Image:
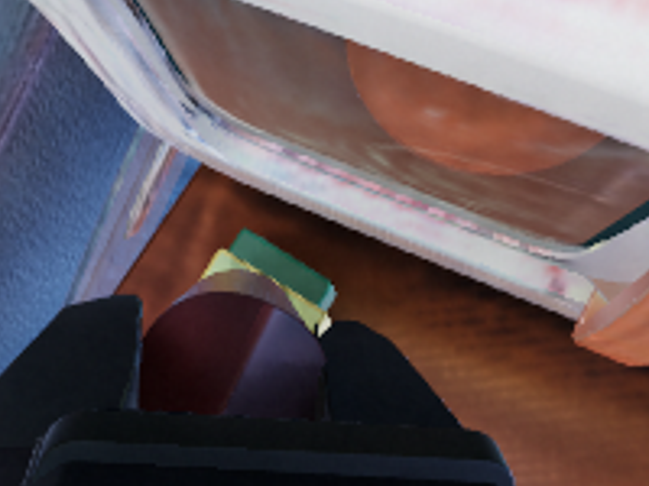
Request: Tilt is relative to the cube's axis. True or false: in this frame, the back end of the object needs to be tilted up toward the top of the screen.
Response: True
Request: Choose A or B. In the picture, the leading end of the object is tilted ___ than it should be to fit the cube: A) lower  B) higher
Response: B
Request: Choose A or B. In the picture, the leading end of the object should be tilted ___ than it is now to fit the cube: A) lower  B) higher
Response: A
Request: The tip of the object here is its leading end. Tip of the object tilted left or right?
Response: Left
